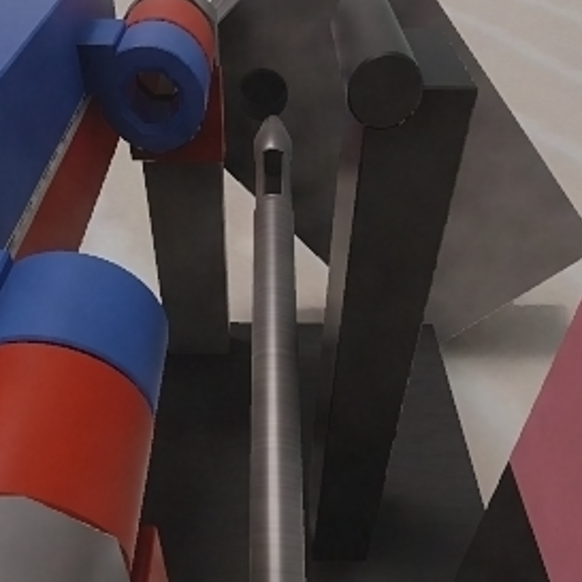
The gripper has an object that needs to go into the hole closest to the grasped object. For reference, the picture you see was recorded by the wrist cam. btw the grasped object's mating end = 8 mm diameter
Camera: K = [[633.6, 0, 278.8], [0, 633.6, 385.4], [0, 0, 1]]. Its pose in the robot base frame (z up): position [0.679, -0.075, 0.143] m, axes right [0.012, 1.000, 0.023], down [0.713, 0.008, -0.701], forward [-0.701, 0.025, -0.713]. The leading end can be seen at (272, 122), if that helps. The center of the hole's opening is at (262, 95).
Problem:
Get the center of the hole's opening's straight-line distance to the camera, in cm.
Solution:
16.7 cm

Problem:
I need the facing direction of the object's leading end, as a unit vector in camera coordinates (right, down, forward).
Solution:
[-0.01, -0.87, 0.49]

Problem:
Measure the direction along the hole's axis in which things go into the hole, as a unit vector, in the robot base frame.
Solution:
[-1.00, 0.00, 0.00]

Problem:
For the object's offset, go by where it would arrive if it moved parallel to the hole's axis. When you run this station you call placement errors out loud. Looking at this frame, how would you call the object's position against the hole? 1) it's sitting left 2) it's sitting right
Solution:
2

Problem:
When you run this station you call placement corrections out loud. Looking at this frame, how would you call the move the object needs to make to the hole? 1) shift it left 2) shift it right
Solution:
1

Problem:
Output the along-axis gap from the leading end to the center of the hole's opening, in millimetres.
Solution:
16.4 mm

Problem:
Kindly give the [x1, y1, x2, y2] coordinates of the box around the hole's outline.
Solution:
[236, 68, 288, 120]

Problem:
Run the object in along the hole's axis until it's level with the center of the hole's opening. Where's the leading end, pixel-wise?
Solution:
(272, 93)

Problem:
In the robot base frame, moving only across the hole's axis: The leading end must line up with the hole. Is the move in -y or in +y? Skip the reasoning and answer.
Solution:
-y

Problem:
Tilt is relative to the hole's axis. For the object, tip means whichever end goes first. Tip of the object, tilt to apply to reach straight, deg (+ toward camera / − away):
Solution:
-15°

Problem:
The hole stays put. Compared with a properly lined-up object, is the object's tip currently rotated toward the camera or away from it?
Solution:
The tip is rotated 15° toward the camera.

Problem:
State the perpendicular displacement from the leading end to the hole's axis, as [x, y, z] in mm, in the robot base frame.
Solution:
[0.0, -2.3, -0.6]

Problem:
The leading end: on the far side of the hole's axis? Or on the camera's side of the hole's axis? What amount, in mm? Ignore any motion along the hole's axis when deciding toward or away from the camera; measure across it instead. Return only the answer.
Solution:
Camera's side, 0.5 mm
